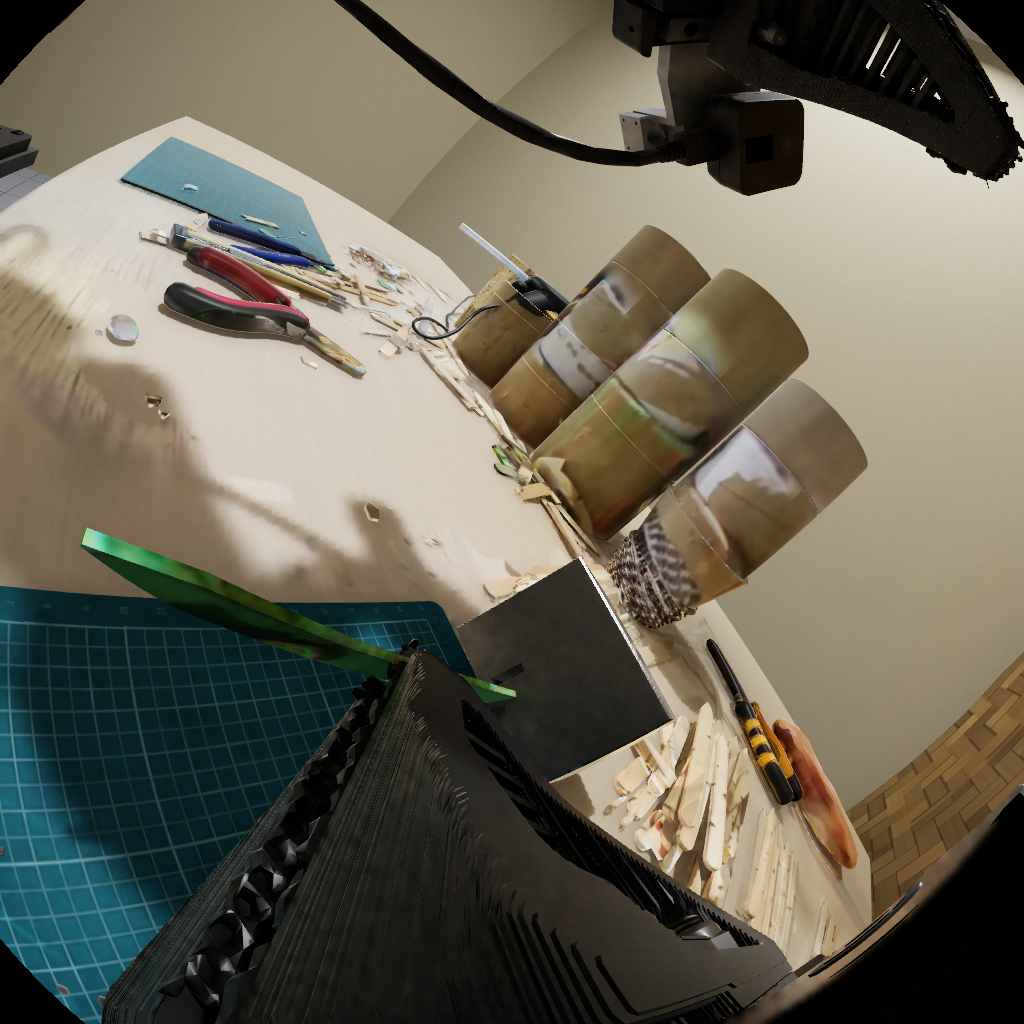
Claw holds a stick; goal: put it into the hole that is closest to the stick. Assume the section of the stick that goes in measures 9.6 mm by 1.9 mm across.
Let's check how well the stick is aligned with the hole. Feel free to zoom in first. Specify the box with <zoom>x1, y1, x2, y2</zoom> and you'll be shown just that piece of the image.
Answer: <zoom>440, 640, 540, 740</zoom>
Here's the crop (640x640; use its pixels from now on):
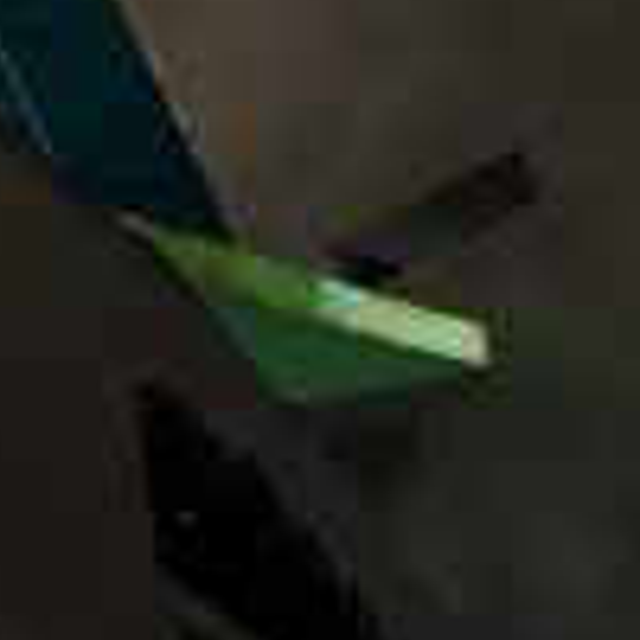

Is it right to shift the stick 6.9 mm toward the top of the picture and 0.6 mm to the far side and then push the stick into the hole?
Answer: No. Roll the stick 15 degrees counterclockwise, as seen from its back end. Then make that move, and slide it straight in.
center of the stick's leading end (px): (396, 367)
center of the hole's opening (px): (434, 222)
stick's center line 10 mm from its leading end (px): (306, 345)
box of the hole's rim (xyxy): [327, 145, 544, 298]
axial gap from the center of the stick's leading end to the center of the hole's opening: 1.6 mm
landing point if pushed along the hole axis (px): (409, 370)
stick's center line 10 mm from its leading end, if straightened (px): (303, 349)
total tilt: 1 degree
